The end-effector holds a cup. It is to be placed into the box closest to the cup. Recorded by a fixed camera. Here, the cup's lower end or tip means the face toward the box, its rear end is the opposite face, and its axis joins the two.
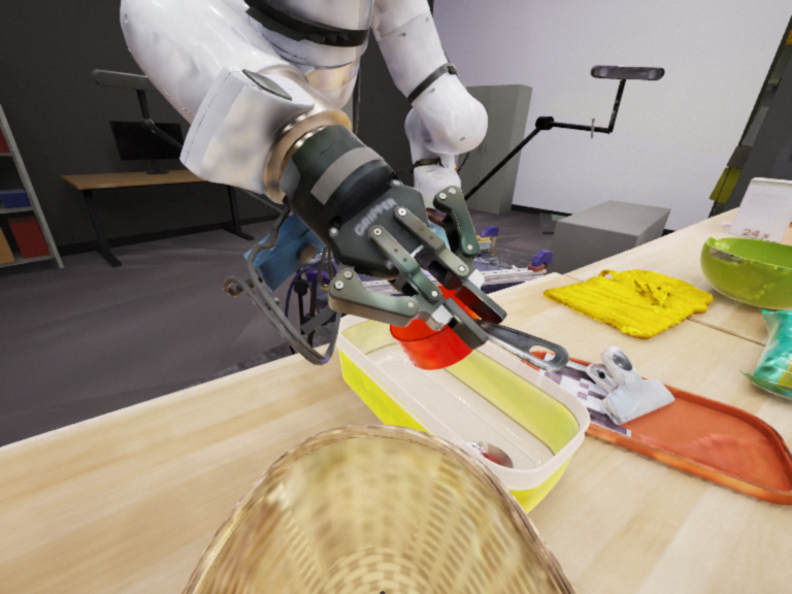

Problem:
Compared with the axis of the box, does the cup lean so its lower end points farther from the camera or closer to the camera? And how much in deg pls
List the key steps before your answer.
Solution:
Lower end at [444, 340]
10 mm back along its center line: [440, 332]
If it were straight, that would be at [445, 331]
The difference has a component of 0.9 px closer to the camera
At about 0.59 px/mm, that's 0.9 / 0.59 = 1.5 mm
Its rear end leans asin(1.5 / 10) = 9° that way, so its lower end points farther from the camera
So: 9° farther

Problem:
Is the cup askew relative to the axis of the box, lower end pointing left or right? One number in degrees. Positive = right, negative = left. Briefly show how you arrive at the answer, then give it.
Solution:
Lower end at [444, 340]
10 mm back along its center line: [440, 332]
If it were straight, that would be at [445, 331]
The difference has a component of 5.7 px left
At about 1.17 px/mm, that's 5.7 / 1.17 = 4.9 mm
Its rear end leans asin(4.9 / 10) = 29° that way, so its lower end points right
So: +29

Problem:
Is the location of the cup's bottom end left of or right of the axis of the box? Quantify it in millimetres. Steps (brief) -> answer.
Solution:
Lower end at [444, 340], box at [442, 359]
Gap along the axis ≈ 20.0 mm
Pushed straight in, it lands at [442, 359]
Its miss has a component of 0.5 px right
Scale that way ≈ 1.12 px/mm
Offset = 0.5 / 1.12 = 0.4 mm
So: 0.4 mm right

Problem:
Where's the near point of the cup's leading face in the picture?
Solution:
[444, 369]

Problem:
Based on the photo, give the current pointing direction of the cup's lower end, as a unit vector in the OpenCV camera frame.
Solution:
[0.47, 0.77, 0.43]

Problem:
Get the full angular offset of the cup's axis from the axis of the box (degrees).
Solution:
30
